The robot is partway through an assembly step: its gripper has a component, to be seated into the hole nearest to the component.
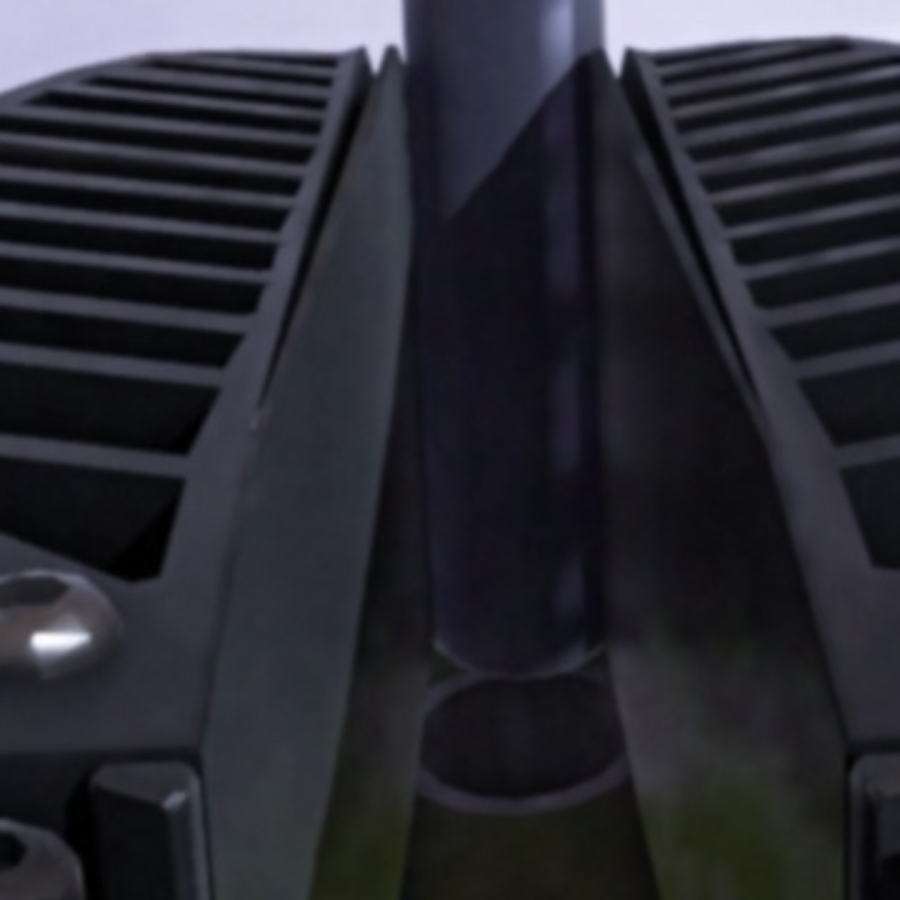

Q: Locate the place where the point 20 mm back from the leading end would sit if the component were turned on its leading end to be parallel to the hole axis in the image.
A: (471, 221)
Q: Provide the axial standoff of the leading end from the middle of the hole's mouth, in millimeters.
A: 1.7 mm
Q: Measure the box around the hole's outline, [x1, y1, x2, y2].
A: [415, 671, 632, 798]
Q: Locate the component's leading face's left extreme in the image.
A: (429, 646)
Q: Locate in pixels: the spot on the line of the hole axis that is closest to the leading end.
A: (520, 700)
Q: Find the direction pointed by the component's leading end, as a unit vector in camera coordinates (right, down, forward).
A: [0.03, 0.91, 0.41]
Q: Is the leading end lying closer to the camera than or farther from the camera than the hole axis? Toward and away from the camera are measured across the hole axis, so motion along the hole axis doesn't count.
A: farther
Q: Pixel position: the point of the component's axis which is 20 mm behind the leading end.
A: (509, 208)
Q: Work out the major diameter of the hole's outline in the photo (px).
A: 218 px
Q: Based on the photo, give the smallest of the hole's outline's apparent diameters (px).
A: 125 px
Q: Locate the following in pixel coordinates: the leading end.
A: (522, 641)
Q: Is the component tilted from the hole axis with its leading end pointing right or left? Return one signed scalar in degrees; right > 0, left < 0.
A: -4.6
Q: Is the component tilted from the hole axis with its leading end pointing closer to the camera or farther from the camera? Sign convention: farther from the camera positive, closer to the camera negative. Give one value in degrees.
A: -2.8
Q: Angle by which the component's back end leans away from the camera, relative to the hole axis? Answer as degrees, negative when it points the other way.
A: +2.8
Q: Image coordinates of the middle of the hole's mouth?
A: (524, 733)
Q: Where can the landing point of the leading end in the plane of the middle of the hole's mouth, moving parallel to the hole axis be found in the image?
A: (525, 673)
